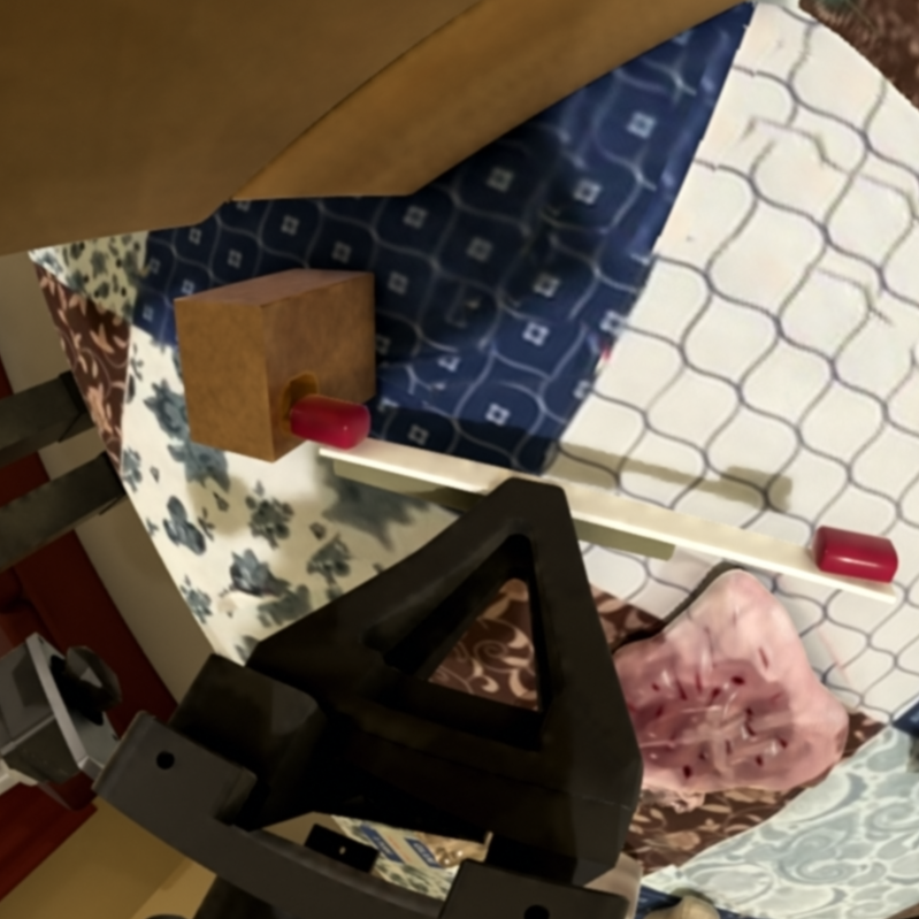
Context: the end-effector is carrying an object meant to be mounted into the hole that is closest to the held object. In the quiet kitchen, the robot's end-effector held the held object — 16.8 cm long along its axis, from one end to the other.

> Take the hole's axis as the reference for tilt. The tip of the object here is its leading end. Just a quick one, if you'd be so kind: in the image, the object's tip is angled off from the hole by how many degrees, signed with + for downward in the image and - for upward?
-3°

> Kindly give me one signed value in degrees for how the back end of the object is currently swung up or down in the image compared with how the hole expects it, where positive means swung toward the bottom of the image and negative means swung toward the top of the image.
+3°

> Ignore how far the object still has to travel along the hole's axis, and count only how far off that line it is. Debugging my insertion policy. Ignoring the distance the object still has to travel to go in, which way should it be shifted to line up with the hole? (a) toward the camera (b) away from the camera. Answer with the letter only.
b

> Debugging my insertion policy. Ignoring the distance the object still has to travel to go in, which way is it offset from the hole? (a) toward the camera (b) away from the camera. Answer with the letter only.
a

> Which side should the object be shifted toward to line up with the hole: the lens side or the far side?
the far side

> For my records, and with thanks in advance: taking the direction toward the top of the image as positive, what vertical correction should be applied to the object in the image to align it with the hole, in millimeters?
+2.8 mm

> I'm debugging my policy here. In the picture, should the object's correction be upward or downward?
Upward

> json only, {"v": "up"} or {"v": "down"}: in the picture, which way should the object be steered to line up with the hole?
{"v": "up"}
